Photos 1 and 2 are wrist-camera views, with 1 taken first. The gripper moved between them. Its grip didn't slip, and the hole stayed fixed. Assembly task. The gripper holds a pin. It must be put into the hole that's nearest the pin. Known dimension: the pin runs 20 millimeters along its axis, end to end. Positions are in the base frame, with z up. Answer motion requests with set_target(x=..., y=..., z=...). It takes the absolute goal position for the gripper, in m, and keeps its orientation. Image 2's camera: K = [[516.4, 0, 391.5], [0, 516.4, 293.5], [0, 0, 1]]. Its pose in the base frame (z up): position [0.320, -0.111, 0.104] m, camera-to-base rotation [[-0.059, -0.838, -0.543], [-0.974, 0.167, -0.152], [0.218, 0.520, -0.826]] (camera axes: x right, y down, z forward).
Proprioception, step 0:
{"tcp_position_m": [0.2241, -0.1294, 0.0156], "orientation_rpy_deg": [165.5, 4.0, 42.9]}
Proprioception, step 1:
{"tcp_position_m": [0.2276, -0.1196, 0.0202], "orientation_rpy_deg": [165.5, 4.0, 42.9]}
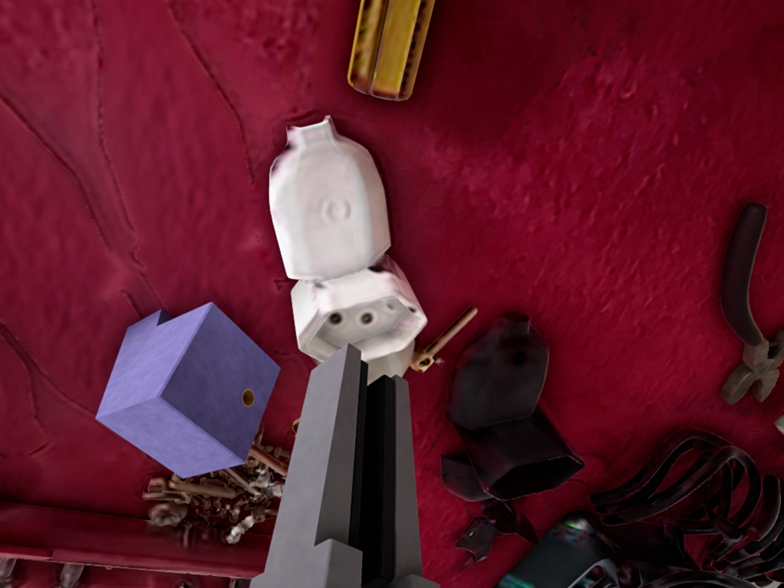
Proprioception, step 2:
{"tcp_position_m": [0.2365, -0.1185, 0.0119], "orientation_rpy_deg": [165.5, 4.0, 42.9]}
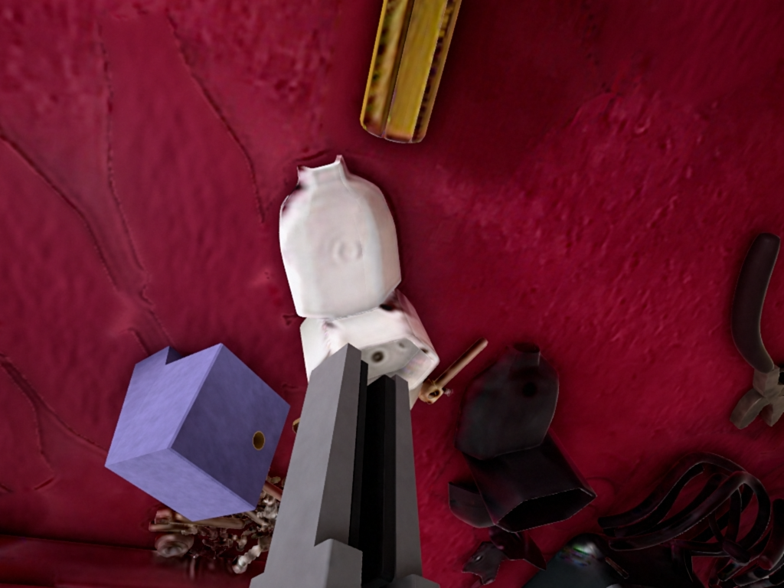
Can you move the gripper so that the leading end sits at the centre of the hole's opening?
set_target(x=0.2238, y=-0.1069, z=0.0012)
